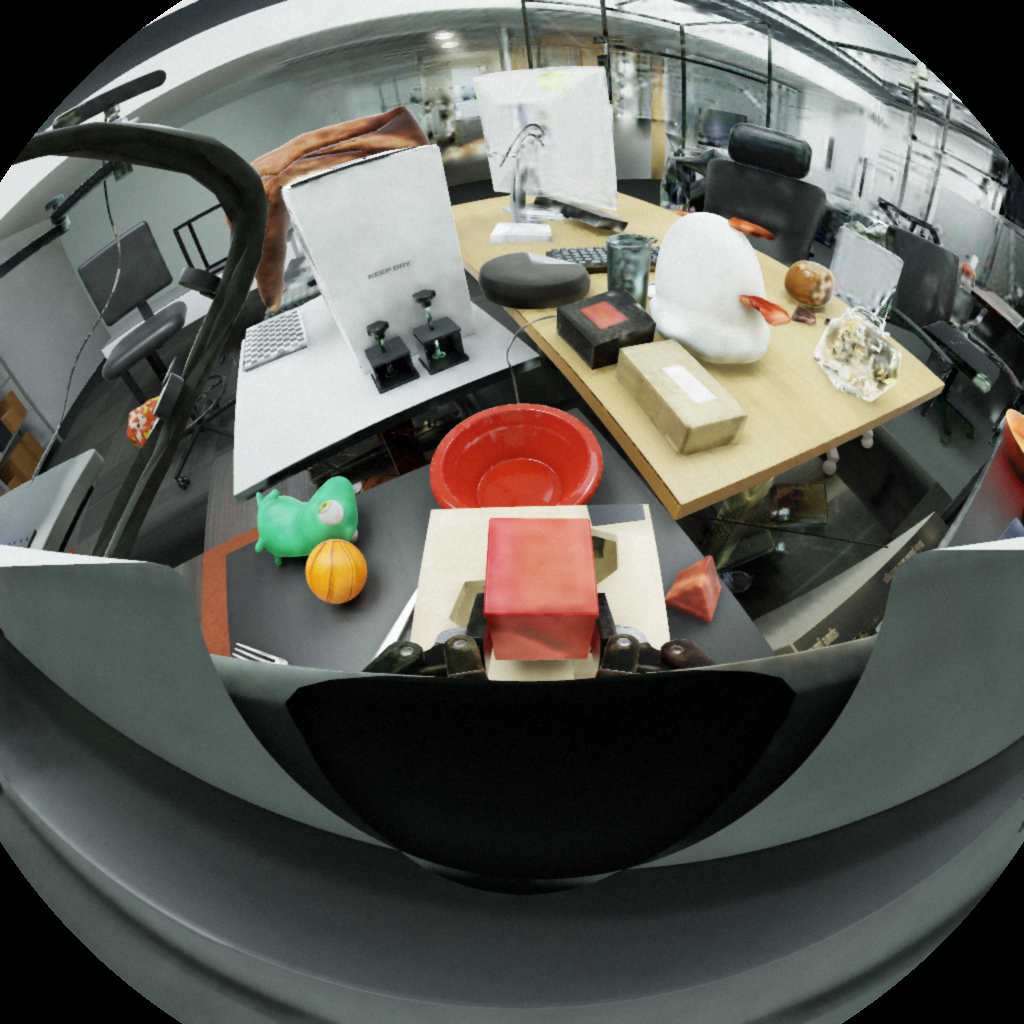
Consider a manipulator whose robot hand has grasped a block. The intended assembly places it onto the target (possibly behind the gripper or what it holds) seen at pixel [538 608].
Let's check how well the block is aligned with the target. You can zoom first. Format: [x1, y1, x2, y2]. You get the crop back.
[250, 400, 780, 930]
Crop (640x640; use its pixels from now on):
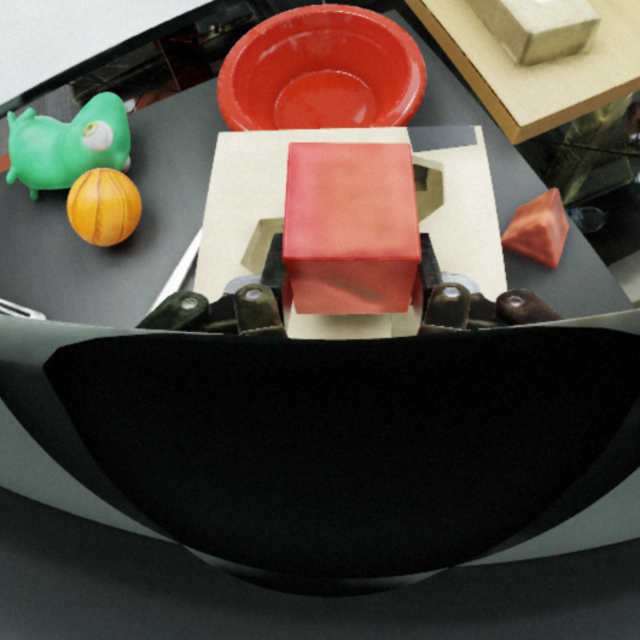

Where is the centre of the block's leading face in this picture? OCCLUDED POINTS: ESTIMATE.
(351, 261)

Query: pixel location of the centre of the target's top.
(348, 251)

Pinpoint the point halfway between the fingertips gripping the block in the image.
(352, 252)

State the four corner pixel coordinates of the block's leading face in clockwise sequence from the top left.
(299, 214), (401, 210), (408, 313), (295, 316)

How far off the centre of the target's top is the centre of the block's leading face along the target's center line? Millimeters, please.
14.6 mm

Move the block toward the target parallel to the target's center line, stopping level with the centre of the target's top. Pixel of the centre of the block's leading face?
(352, 273)

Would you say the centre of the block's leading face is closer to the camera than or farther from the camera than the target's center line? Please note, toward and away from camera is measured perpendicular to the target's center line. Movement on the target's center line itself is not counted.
Closer

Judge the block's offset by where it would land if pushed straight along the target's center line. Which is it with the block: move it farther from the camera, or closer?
Move it farther from the camera, 11.2 mm.

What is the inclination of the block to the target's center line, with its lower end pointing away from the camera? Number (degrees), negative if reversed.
-1.3

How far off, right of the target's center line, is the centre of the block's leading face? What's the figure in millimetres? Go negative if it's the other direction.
0.7

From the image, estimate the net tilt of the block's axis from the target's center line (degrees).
1.3 degrees
